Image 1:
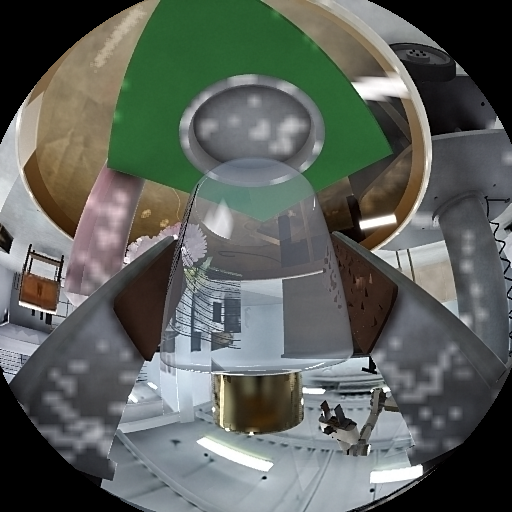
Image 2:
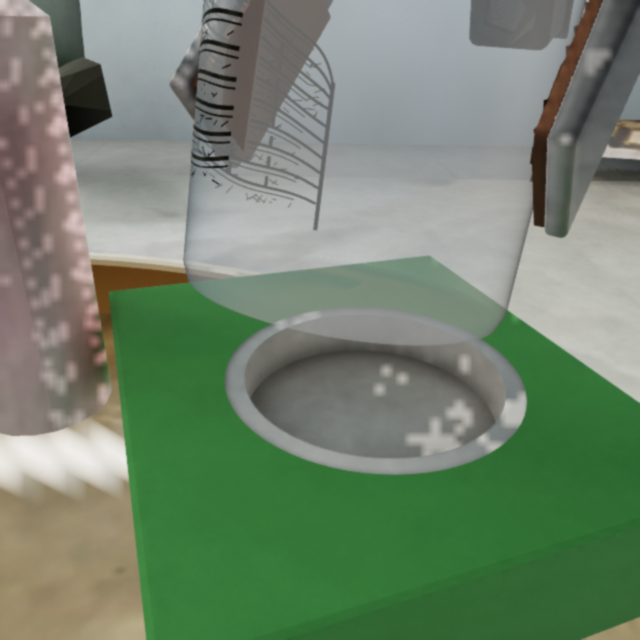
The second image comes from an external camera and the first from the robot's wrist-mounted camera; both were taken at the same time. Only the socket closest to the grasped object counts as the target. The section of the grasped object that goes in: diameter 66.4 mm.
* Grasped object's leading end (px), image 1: (253, 210)
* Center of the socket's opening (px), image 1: (251, 142)
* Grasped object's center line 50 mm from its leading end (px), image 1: (255, 305)
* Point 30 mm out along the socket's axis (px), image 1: (251, 183)
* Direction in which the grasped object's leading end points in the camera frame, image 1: [-0.03, -0.86, 0.52]
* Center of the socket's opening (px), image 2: (373, 372)
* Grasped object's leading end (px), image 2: (342, 293)
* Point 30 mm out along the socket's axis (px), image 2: (382, 266)
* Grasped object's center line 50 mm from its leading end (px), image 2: (384, 37)
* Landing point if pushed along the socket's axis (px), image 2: (336, 412)
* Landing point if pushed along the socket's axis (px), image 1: (253, 168)
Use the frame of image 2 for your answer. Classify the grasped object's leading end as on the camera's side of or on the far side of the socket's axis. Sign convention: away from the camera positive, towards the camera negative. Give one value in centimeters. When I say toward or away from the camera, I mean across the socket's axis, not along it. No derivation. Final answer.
-1.9
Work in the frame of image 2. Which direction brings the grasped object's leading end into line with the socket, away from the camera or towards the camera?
Away
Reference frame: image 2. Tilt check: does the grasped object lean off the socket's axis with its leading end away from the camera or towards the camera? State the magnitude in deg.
Towards, 10°
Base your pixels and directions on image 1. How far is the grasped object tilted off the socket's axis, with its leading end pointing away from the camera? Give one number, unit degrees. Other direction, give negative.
12
